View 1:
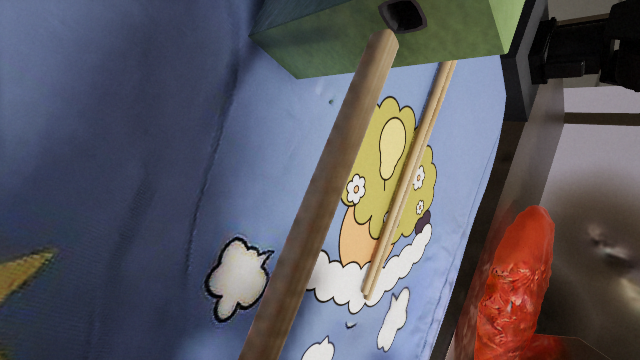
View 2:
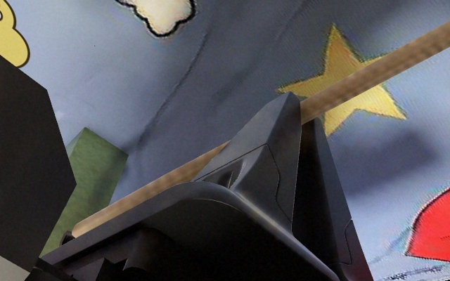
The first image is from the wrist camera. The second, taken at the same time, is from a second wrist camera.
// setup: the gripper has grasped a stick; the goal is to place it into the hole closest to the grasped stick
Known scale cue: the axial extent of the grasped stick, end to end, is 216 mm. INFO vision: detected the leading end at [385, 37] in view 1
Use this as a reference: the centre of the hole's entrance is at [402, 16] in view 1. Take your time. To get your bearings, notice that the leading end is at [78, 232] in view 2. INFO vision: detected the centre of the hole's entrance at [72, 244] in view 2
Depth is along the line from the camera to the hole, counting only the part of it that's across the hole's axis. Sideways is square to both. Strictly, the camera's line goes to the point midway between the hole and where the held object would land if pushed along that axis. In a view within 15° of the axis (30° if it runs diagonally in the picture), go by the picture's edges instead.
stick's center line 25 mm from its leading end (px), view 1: [352, 121]
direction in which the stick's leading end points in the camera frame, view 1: [0.36, -0.90, 0.25]
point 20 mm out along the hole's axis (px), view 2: [94, 227]
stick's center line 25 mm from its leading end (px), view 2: [108, 216]
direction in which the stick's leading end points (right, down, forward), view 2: [-0.67, 0.38, 0.64]
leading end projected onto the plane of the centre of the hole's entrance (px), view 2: [73, 236]
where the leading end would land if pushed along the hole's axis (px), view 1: [392, 22]
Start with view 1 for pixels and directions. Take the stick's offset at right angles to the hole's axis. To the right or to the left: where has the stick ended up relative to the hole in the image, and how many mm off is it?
To the left, 1.9 mm
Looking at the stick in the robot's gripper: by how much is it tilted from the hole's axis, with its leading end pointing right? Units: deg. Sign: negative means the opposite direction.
0
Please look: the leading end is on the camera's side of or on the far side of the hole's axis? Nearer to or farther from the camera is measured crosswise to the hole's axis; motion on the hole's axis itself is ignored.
far side
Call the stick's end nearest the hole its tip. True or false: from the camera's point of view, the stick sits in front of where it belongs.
False
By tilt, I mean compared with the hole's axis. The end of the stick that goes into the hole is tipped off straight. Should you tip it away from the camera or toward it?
toward
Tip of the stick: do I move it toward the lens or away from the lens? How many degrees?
Toward the lens, 6°
